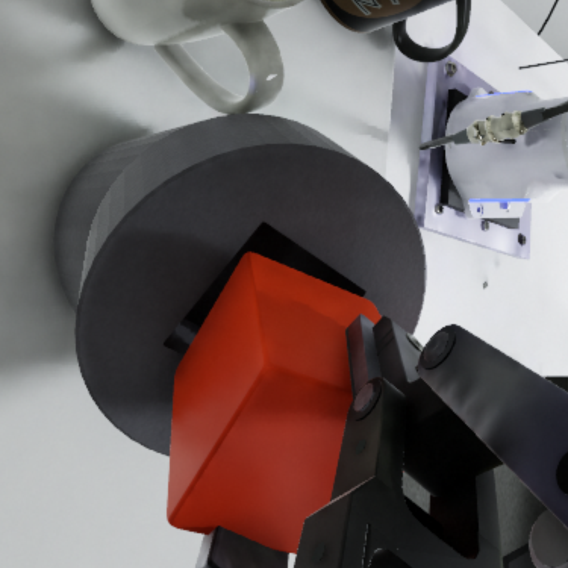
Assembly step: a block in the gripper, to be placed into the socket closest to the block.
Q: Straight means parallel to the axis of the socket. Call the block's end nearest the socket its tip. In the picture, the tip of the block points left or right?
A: right
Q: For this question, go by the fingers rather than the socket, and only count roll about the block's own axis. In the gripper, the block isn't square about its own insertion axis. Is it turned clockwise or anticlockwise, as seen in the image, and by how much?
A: anticlockwise, 11°
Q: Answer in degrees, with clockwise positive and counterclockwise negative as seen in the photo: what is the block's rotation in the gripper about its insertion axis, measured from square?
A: -11°
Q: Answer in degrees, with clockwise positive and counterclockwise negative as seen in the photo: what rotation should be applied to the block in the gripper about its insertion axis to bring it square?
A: +11°
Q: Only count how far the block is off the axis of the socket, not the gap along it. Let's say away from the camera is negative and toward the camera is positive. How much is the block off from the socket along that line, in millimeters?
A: -2.0 mm
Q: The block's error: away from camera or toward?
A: Away from the camera.
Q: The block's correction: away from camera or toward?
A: Toward the camera.
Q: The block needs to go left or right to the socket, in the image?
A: Right
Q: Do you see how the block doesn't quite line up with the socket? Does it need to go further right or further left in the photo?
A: It needs to go further right.
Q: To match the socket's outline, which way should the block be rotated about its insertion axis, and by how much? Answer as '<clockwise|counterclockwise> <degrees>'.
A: clockwise 12
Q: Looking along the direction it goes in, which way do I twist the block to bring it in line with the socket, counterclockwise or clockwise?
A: Twist it 12° clockwise.
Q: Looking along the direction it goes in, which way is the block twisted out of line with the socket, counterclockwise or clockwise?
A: It's twisted 12° counterclockwise out of line.
